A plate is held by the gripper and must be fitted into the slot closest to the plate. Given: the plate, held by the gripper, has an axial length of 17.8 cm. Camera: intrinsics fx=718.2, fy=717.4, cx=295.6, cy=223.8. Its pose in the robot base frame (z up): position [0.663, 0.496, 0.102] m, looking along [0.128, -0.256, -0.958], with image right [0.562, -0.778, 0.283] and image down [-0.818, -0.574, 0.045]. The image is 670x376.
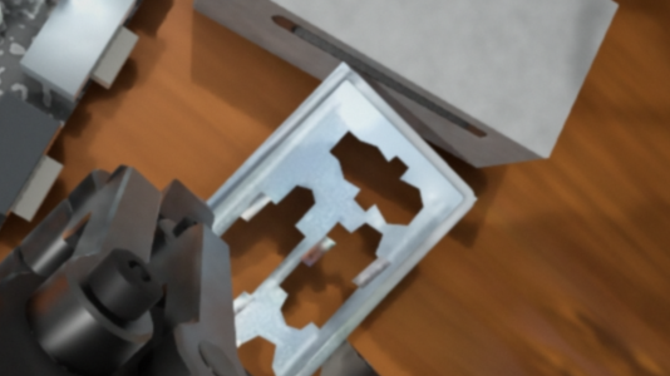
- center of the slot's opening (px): (382, 77)
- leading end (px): (415, 129)
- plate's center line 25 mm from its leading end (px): (348, 198)
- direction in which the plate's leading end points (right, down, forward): [0.69, -0.72, 0.09]
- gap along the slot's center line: 8.5 mm
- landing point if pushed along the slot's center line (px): (429, 100)
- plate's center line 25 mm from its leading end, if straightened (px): (373, 216)

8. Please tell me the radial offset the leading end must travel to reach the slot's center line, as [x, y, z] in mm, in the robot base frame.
[-1.9, 12.6, -4.2]

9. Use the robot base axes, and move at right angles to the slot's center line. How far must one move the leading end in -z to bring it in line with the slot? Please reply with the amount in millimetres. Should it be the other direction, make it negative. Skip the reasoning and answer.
4.2

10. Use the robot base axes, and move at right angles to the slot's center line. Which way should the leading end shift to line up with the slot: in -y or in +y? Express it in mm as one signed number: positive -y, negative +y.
-12.6

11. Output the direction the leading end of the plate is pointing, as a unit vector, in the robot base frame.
[0.99, -0.15, 0.08]

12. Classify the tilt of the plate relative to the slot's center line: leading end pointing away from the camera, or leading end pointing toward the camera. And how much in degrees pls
away, 1°

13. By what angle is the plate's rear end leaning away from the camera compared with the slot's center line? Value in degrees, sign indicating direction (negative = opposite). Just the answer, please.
-1

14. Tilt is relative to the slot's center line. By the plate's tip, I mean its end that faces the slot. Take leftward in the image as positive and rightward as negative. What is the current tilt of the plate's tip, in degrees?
-18°

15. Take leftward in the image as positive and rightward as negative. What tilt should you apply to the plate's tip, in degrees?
18°

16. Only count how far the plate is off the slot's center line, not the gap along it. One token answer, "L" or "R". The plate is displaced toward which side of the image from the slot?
R

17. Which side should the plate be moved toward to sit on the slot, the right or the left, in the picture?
left
